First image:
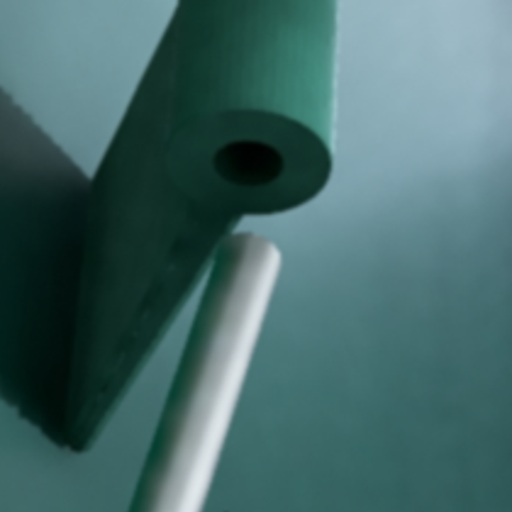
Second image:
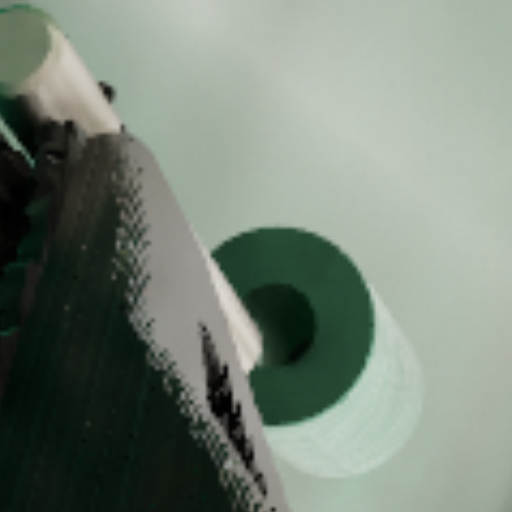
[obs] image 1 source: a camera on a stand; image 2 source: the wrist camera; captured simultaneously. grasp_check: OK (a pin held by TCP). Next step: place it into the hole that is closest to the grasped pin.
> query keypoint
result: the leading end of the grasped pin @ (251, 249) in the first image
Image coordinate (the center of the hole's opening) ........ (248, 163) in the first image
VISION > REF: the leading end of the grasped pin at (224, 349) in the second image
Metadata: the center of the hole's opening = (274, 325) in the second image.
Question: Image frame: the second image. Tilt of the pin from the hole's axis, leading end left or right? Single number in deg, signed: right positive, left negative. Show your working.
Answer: Leading end at (224, 349)
50 mm back along its center line: (35, 81)
If it were straight, that would be at (86, 228)
The difference has a component of 57.4 px left
At about 16.04 px/mm, that's 57.4 / 16.04 = 3.6 mm
Its rear end leans asin(3.6 / 50) = 4° that way, so its leading end points right
Answer: 4

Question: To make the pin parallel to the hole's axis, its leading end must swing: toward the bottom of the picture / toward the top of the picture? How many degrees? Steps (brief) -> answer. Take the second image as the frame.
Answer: Leading end at (224, 349)
50 mm back along its center line: (35, 81)
If it were straight, that would be at (86, 228)
The difference has a component of 152.6 px toward the top of the picture
At about 16.02 px/mm, that's 152.6 / 16.02 = 9.5 mm
Its rear end leans asin(9.5 / 50) = 11° that way, so its leading end points toward the bottom of the picture
Answer: up, 11 deg

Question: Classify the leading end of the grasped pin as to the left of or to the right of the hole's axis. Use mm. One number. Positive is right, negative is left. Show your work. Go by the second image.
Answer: Leading end at (224, 349), hole at (274, 325)
Gap along the axis ≈ 7.5 mm
Pushed straight in, it lands at (239, 362)
Its miss has a component of 34.7 px left
Scale that way ≈ 12.32 px/mm
Offset = 34.7 / 12.32 = 2.8 mm
Answer: -2.8

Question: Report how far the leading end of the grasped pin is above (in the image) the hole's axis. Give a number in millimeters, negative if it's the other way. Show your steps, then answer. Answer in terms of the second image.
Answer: Leading end at (224, 349), hole at (274, 325)
Gap along the axis ≈ 7.5 mm
Pushed straight in, it lands at (239, 362)
Its miss has a component of 36.4 px toward the bottom of the picture
Scale that way ≈ 12.37 px/mm
Offset = 36.4 / 12.37 = 2.9 mm
Answer: -2.9
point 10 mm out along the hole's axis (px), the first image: (243, 244)
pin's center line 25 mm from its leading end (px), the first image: (184, 451)
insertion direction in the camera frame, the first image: [0.09, -0.78, 0.63]
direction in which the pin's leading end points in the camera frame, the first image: [0.28, -0.72, 0.64]
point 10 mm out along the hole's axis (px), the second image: (255, 305)
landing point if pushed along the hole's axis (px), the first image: (255, 189)

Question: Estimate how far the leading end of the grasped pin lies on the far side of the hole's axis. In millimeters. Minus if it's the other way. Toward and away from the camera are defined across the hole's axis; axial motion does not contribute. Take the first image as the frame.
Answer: 4.0

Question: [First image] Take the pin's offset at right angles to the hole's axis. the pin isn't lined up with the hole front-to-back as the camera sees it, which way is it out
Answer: back, away from the camera
